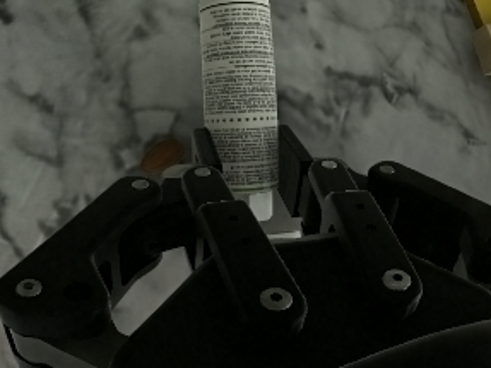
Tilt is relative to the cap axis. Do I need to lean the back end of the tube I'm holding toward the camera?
No.

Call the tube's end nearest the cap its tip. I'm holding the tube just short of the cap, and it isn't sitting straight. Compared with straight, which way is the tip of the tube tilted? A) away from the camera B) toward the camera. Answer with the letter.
A

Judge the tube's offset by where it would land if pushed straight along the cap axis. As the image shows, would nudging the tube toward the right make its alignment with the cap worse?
No

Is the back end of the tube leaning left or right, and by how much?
Right, 3°

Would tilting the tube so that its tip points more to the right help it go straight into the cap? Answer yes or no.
yes
